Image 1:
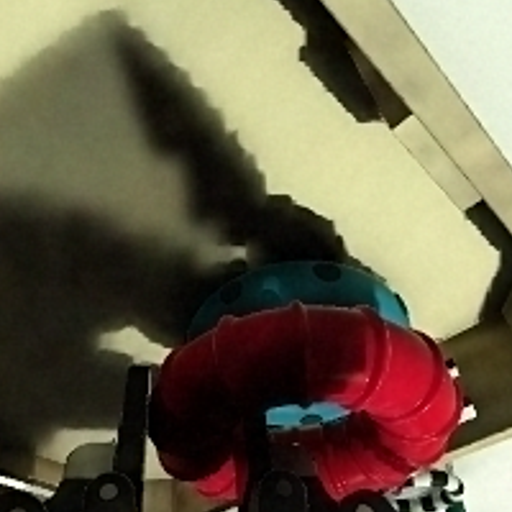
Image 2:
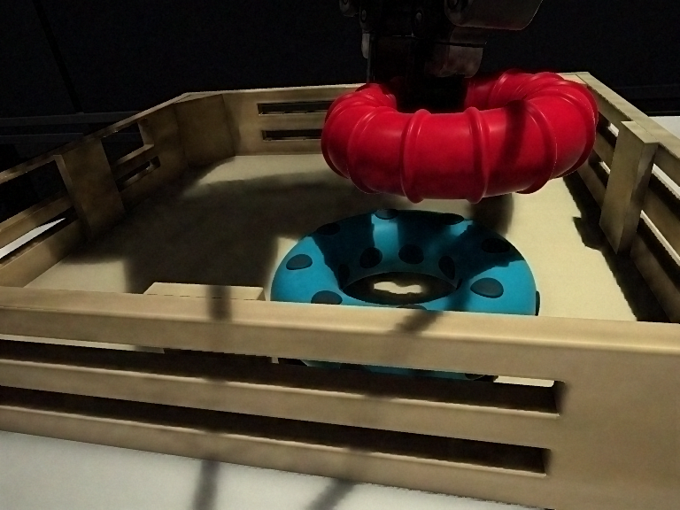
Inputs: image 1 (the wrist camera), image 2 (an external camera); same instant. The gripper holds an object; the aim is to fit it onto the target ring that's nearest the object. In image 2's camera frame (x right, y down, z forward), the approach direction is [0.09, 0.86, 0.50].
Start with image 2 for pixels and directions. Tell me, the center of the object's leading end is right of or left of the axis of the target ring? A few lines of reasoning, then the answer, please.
Leading end at (450, 164), target ring at (397, 251)
Gap along the axis ≈ 22.3 mm
Pushed straight on, it lands at (448, 216)
Its miss has a component of 51.2 px right
Scale that way ≈ 2.64 px/mm
Offset = 51.2 / 2.64 = 19.4 mm
Answer: right
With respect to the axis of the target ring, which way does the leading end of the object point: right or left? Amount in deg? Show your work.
Leading end at (450, 164)
20 mm back along its center line: (450, 111)
If it were straight, that would be at (451, 111)
The difference has a component of 0.9 px left
At about 2.84 px/mm, that's 0.9 / 2.84 = 0.3 mm
Its back end leans asin(0.3 / 20) = 1° that way, so its leading end points right
Answer: right, 1°
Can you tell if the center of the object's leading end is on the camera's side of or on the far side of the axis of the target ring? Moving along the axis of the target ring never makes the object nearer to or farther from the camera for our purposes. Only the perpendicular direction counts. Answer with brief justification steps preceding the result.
Image 2: leading end at (450, 164), target ring at (397, 251)
Image 1: leading end at (293, 380), target ring at (301, 380)
Let g be the gap along the axis, d the offset away from image 2's camera, and s the offset to the right in image 2
s ≈ 19.4 mm
In image 2 it looks 32.8 mm out along the axis: 0.87 g + 0.5 d - 0.03 s = 32.8
In image 1 it looks -0.3 mm out along the axis: 0.83 g - 0.43 d - 0.34 s = -0.3
Solving: g = 22.2 mm, d = 28.2 mm
Answer: far side
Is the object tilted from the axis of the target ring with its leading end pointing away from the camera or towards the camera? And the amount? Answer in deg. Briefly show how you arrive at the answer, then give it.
If it were straight, the object would be seen about 71° from end-on
It's seen about 70° from end-on
Its back end leans 71 - 70 = 1° towards the camera, so its leading end points away from the camera
Answer: away, 1°
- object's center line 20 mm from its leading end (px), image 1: (301, 435)
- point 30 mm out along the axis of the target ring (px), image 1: (311, 448)
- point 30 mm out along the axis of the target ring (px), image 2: (394, 172)
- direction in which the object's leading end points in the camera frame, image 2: [0.10, 0.86, 0.49]
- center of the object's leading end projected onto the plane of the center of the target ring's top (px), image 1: (286, 329)
